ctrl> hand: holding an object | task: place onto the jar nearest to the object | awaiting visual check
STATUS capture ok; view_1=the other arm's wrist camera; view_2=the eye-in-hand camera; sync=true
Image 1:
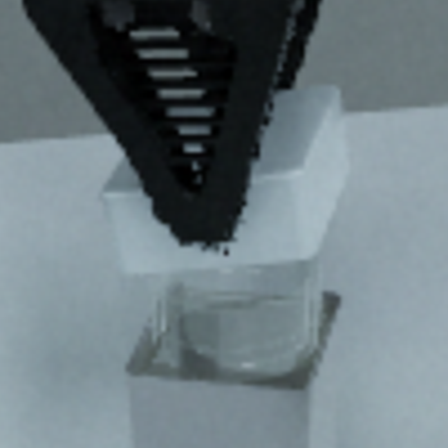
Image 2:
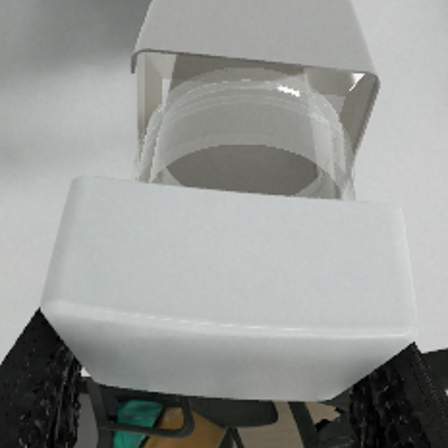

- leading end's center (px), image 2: [226, 264]
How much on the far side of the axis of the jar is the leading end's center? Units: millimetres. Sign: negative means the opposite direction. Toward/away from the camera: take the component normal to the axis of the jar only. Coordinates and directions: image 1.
3
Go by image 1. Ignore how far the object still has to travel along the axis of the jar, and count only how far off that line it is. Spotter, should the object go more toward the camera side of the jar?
Yes
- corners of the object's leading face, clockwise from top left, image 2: [66, 171], [409, 202], [328, 314], [106, 296]
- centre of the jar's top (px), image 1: [235, 269]
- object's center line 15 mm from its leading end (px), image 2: [223, 330]
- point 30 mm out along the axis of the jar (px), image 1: [233, 170]
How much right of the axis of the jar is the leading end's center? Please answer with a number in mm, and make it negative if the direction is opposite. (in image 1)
1
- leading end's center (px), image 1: [235, 220]
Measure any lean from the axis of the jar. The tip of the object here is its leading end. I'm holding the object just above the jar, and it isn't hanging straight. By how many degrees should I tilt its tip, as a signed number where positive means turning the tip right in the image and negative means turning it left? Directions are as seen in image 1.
-9.0°
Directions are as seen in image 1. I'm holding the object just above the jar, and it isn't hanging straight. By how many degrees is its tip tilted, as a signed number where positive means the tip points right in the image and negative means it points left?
9.0°
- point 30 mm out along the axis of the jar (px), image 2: [242, 332]
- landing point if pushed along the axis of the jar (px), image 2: [228, 216]
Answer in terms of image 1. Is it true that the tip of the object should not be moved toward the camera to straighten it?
Yes
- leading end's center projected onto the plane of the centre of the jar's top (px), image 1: [236, 264]
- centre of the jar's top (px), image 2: [243, 216]
